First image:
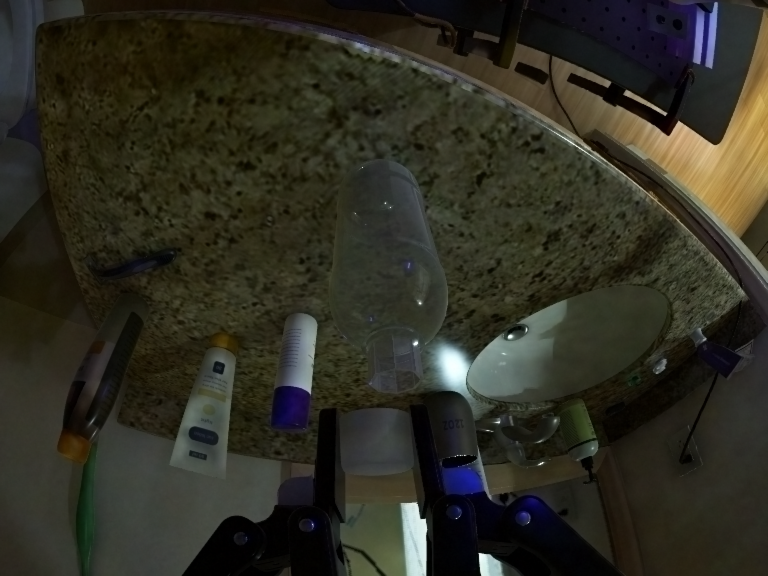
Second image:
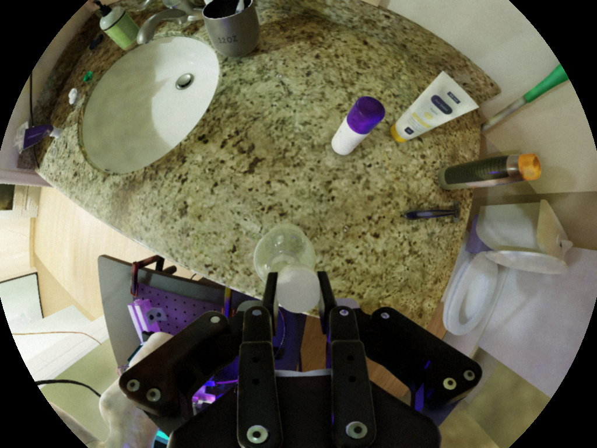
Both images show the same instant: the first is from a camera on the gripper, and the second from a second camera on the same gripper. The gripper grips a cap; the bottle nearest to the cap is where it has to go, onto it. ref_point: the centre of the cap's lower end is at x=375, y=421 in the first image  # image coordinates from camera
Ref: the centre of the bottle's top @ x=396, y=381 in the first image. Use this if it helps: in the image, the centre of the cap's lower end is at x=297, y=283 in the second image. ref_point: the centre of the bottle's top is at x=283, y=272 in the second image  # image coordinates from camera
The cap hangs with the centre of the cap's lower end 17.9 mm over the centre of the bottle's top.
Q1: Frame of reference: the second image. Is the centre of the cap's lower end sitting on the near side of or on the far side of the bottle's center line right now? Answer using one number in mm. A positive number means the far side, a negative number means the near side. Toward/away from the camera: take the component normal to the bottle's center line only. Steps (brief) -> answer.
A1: The second image: leading end at x=297, y=283, bottle at x=283, y=272
The first image: leading end at x=375, y=421, bottle at x=396, y=381
Let g be the gap along the axis, d the offset away from the second image's camera, and s the offset to the right in the second image
s ≈ 9.6 mm
In the second image it looks 6.2 mm out along the axis: 0.28 g + 0.96 d - 0.11 s = 6.2
In the first image it looks 14.3 mm out along the axis: 0.88 g - 0.47 d - 0.03 s = 14.3
Solving: g = 17.8 mm, d = 2.4 mm
Answer: +2.4
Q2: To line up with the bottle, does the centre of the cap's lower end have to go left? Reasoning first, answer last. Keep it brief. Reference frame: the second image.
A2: Leading end at x=297, y=283, bottle at x=283, y=272
Gap along the axis ≈ 17.9 mm
Pushed straight on, it lands at x=296, y=275
Its miss has a component of 12.9 px right
Scale that way ≈ 1.35 px/mm
Offset = 12.9 / 1.35 = 9.6 mm
Answer: yes
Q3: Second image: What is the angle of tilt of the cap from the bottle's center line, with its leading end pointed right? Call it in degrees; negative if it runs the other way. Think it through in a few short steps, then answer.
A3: Leading end at x=297, y=283
10 mm back along its center line: x=298, y=288
If it were straight, that would be at x=297, y=288
The difference has a component of 0.1 px right
At about 1.63 px/mm, that's 0.1 / 1.63 = 0.1 mm
Its back end leans asin(0.1 / 10) = 1° that way, so its leading end points left
Answer: -1
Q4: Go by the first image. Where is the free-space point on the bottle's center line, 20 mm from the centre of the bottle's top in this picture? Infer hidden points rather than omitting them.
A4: x=400, y=426
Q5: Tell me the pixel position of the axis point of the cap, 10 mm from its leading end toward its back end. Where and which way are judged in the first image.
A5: x=376, y=445
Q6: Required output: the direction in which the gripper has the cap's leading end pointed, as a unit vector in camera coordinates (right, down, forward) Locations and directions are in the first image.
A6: [-0.06, -0.73, 0.68]
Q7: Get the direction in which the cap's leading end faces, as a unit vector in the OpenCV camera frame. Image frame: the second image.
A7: [-0.05, -0.02, 1.00]
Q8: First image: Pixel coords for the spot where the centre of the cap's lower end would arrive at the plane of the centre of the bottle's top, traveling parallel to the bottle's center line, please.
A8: x=373, y=380
